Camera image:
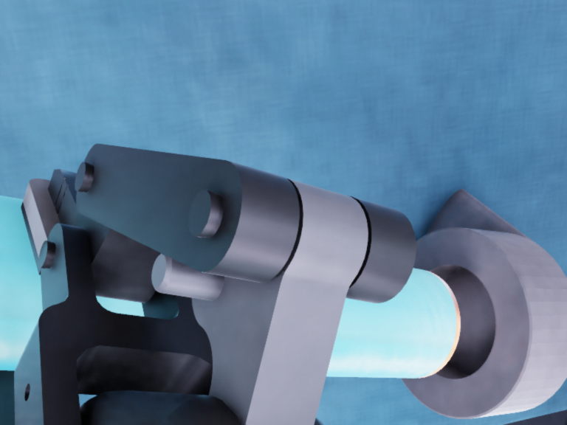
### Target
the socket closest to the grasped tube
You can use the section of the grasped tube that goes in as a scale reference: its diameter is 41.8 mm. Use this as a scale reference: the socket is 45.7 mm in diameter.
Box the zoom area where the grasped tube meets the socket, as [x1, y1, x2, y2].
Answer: [290, 155, 560, 425]
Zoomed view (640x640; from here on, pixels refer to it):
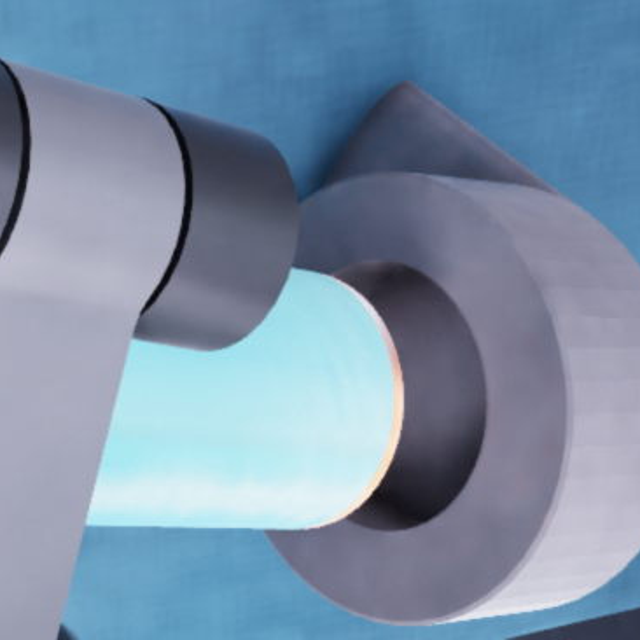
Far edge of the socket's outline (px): [279, 395]
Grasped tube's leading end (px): [299, 398]

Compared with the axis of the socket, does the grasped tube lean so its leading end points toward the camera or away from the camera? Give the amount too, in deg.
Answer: Away, 5°

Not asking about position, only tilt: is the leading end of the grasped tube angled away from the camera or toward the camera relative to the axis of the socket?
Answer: Away
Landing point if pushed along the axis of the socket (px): [375, 397]
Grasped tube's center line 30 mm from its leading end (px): [172, 385]

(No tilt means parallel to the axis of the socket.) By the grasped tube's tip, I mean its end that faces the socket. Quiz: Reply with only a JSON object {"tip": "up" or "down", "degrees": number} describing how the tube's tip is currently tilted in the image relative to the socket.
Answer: {"tip": "down", "degrees": 4}

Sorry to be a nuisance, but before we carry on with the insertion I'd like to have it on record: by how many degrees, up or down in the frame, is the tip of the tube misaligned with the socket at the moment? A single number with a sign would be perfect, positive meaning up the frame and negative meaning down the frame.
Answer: -4°
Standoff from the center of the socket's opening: 18.3 mm

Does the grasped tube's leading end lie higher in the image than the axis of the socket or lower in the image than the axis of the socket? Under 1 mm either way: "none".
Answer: none

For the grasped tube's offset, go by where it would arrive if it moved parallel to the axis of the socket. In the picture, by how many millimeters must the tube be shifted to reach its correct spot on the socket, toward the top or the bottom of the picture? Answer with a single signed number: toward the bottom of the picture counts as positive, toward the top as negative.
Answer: -0.6 mm
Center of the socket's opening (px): [376, 393]
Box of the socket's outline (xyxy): [279, 259, 486, 530]

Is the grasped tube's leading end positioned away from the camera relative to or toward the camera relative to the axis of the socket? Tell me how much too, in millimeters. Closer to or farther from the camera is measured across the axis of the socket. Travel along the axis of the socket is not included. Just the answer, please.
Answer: Away, 0.2 mm

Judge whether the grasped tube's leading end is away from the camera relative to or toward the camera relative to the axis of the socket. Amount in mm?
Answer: Away, 0.2 mm
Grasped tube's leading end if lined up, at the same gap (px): [300, 394]
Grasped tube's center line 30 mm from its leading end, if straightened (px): [161, 400]
